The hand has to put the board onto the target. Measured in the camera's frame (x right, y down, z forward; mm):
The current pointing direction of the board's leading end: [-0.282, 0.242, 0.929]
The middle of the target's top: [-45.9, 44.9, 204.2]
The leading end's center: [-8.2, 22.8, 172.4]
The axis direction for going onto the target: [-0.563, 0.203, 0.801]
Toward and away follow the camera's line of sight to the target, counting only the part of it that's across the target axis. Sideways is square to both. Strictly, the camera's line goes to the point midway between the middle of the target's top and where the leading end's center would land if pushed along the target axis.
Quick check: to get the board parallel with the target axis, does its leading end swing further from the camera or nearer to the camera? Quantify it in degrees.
17.7° nearer

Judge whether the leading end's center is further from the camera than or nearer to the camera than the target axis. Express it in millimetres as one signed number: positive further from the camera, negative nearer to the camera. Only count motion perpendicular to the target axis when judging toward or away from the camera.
12.7

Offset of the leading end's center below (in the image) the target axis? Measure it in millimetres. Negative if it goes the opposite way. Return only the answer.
-11.8

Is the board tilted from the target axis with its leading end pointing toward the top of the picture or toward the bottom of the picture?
down
